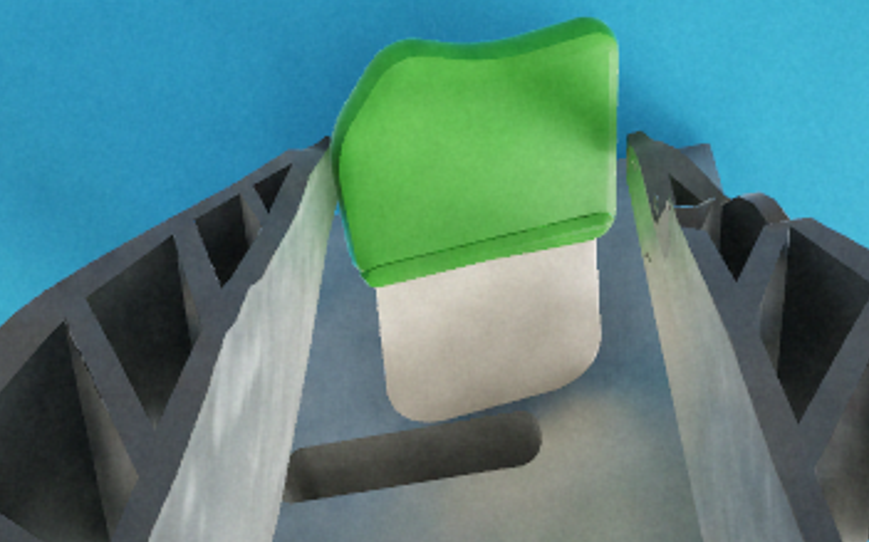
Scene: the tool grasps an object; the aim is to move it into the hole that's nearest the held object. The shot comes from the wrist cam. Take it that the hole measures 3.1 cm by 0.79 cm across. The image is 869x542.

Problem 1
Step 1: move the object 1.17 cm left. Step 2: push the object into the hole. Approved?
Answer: Not yet. Swing the object's back end 9 degrees left and 3 degrees away from the camera, pivoting on its leading end. Roll it 17 degrees clockwise, as seen from its back end. Then make that move, and guide it straight in.
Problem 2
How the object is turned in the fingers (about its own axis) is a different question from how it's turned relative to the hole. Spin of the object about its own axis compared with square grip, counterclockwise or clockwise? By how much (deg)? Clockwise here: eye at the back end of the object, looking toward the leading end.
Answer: counterclockwise, 16 degrees
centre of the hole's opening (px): [407, 456]
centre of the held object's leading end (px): [499, 404]
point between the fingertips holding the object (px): [484, 154]
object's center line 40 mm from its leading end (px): [475, 108]
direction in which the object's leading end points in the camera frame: [0.07, 0.88, 0.47]
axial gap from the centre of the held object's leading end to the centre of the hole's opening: 0.23 cm
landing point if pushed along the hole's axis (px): [503, 418]
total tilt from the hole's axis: 10 degrees
